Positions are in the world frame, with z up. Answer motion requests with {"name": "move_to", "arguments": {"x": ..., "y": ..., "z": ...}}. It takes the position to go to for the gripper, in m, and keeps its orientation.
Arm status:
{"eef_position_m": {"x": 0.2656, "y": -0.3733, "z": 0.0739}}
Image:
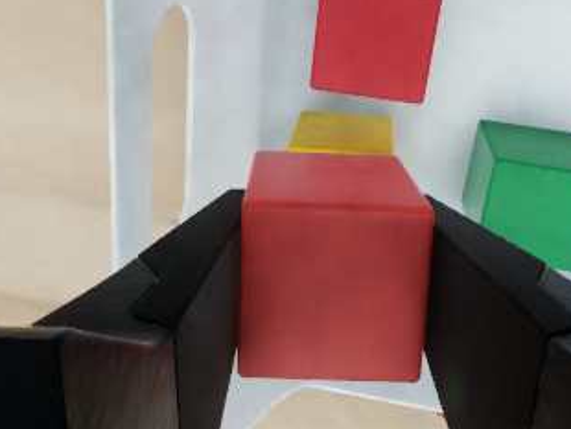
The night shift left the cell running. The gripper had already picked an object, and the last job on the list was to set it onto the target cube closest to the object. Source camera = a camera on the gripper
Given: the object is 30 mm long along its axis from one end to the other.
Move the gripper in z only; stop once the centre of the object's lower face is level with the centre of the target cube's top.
{"name": "move_to", "arguments": {"x": 0.2656, "y": -0.3733, "z": 0.0377}}
